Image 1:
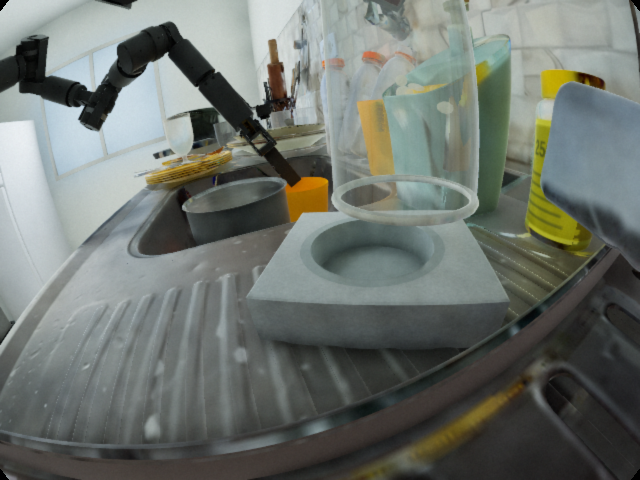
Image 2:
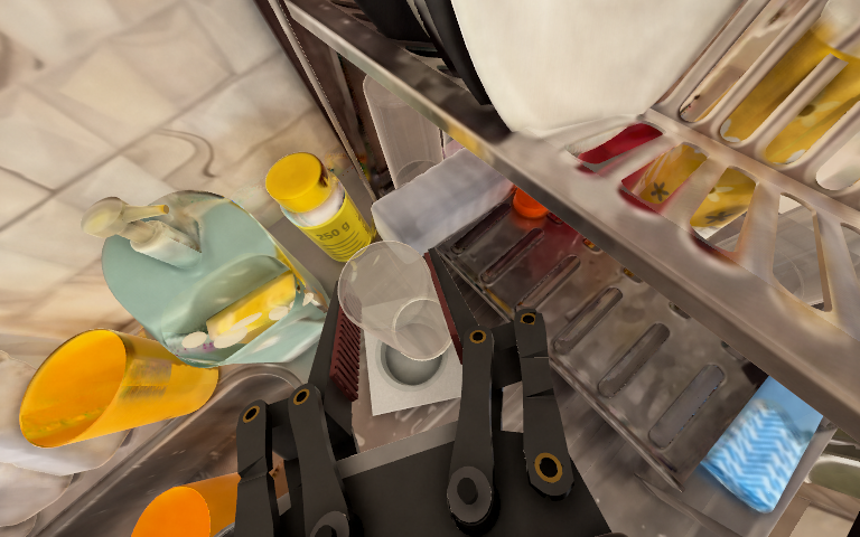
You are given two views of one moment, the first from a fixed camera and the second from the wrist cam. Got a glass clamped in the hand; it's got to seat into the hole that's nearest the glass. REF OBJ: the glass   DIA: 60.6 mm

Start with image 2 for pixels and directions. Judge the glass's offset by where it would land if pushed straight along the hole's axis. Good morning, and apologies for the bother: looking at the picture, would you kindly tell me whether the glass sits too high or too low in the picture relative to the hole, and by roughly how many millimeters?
Too high, by 19 mm
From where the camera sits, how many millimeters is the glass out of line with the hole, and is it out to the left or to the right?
17 mm, to the right
